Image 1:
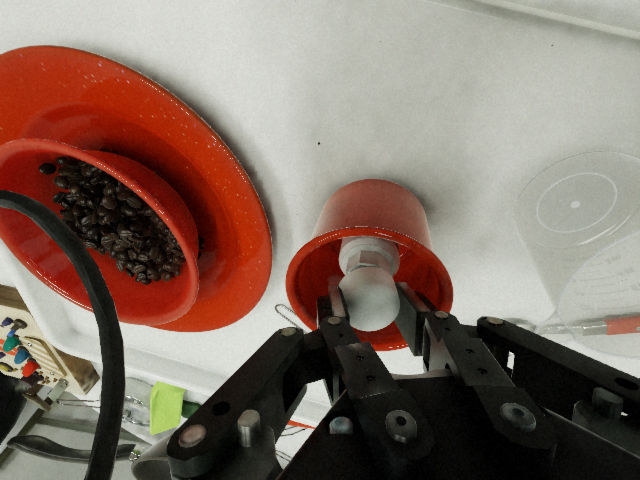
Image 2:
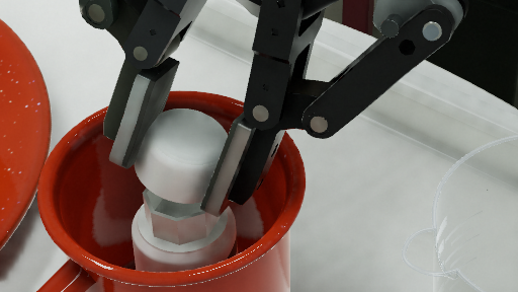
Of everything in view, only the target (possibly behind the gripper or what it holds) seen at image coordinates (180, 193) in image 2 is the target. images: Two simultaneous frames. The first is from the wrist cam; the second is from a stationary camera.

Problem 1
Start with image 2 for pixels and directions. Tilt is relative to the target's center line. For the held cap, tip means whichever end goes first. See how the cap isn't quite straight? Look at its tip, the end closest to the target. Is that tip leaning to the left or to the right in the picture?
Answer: Left
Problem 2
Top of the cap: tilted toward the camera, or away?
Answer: Toward
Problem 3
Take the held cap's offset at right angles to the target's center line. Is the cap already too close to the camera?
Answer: No
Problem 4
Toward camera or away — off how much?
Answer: 1 mm away from the camera.
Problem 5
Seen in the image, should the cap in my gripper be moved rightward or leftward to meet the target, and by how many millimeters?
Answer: Leftward, 1 mm
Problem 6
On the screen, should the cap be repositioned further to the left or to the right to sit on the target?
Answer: It should be repositioned further to the left.
